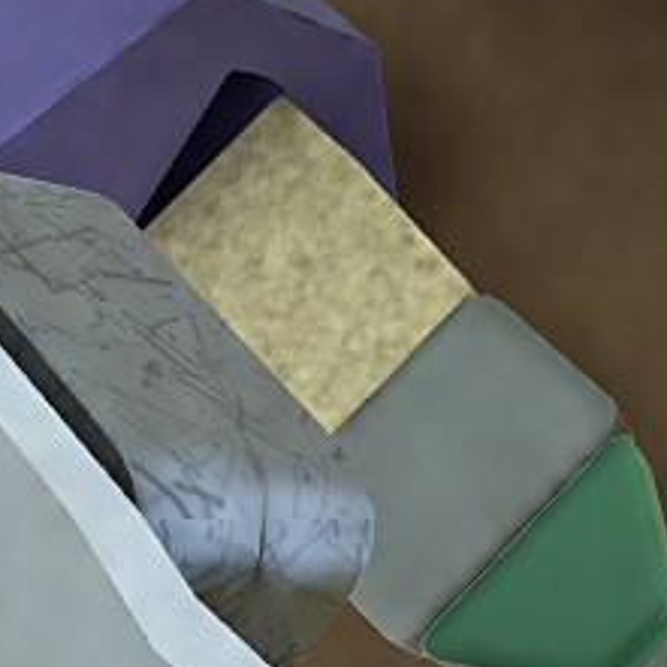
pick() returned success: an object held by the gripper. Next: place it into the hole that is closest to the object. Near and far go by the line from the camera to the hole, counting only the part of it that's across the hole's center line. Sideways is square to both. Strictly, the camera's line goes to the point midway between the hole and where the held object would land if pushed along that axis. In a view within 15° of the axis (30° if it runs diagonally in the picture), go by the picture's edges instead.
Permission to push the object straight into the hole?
No. Turn the object 20.9 degrees anticlockwise, as seen from its back end. Then guide it straight in.

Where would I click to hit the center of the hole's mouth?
[178, 209]

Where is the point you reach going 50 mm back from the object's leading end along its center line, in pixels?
[404, 426]

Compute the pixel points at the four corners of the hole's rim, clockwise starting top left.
[232, 65], [290, 86], [128, 341], [65, 333]

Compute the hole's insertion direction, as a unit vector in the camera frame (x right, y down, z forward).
[-0.66, -0.61, 0.45]

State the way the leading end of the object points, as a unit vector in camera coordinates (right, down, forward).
[-0.67, -0.59, 0.45]

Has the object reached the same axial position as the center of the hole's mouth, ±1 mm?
yes

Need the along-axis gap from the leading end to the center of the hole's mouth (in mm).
0.5 mm

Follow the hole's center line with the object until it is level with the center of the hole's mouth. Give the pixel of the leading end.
[176, 208]

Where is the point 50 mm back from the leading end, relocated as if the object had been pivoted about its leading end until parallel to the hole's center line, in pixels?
[400, 430]

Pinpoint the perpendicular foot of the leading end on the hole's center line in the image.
[180, 211]

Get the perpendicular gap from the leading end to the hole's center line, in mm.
0.6 mm
